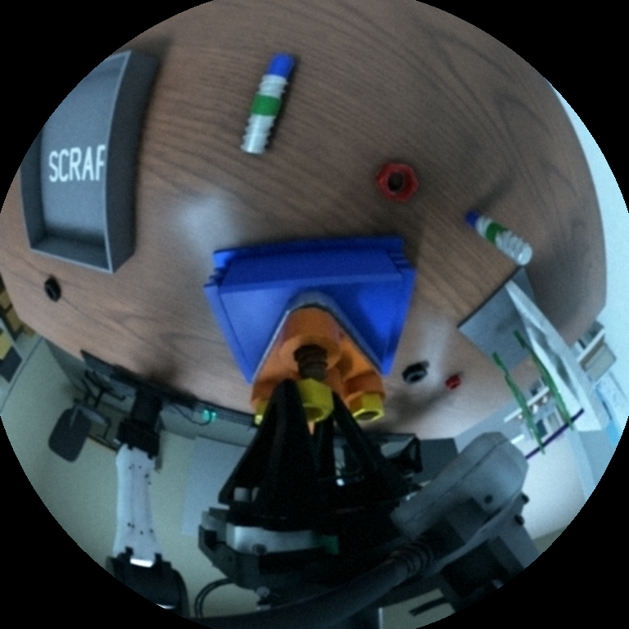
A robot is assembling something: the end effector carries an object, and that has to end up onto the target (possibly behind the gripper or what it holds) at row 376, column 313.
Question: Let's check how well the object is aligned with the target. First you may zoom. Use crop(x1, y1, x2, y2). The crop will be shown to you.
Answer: crop(250, 340, 350, 440)
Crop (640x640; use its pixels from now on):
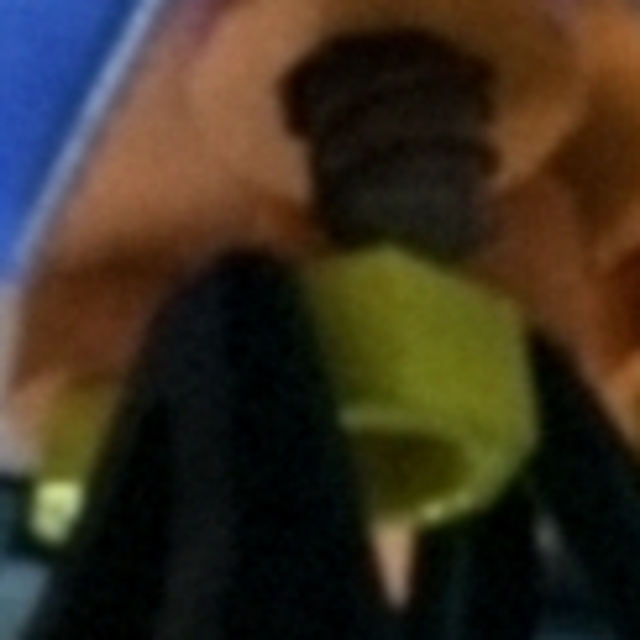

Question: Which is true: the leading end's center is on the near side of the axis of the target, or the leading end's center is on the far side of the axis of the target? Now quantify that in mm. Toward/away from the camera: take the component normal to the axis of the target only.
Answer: Far side, 6 mm

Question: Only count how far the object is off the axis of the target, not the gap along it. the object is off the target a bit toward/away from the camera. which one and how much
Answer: away, 6 mm

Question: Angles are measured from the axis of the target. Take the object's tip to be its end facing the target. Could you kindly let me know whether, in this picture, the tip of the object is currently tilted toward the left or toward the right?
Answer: The tip is tilted toward the left.

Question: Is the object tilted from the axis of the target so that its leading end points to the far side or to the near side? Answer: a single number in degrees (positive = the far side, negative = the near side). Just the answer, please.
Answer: -1

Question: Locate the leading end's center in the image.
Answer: (350, 333)

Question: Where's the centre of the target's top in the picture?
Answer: (405, 236)

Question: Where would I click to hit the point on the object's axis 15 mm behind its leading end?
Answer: (359, 469)

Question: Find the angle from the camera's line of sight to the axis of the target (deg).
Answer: 57°

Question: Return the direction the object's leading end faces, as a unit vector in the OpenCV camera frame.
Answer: [-0.08, -0.66, 0.74]

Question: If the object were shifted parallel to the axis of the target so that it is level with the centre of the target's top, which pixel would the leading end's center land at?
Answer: (350, 270)
